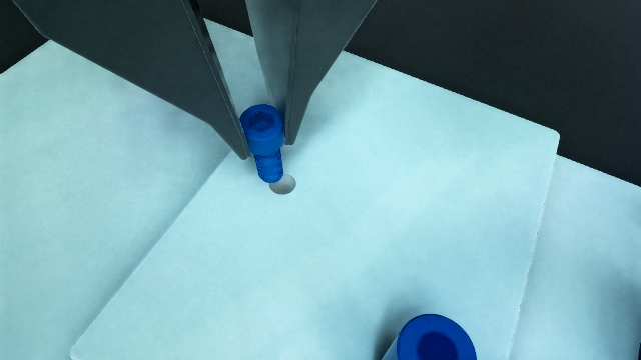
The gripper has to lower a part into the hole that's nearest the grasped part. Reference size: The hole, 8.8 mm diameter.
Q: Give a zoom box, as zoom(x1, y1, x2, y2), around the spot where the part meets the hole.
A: zoom(200, 100, 330, 230)
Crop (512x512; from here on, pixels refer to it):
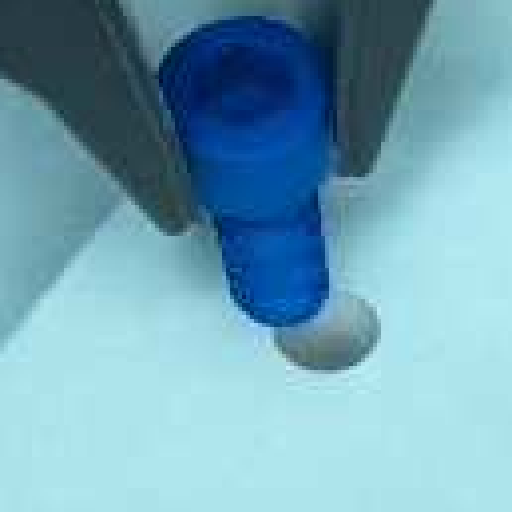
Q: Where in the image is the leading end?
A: [280, 287]
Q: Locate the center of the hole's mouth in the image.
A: [326, 327]
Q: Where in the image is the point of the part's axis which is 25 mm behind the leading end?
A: [244, 111]
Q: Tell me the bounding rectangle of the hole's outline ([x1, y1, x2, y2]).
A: [272, 285, 379, 370]
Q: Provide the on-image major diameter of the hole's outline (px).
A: 107 px
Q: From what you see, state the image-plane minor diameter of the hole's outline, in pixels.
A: 85 px
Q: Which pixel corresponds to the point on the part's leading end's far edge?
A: [280, 245]
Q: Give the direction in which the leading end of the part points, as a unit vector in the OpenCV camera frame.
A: [0.01, 0.50, 0.87]
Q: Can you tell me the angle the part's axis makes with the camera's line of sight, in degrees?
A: 31.4 deg
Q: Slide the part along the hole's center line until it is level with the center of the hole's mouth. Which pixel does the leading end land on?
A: [281, 311]
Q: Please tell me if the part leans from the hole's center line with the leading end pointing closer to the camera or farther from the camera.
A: Farther
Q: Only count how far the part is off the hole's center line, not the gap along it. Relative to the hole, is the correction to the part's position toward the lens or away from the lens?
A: Toward the lens
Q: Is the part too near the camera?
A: No
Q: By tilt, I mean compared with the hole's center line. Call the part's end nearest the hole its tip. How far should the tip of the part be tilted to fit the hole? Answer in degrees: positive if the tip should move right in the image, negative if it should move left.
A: -5.6°
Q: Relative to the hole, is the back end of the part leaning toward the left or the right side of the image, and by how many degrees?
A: Toward the left side, 5.6 degrees
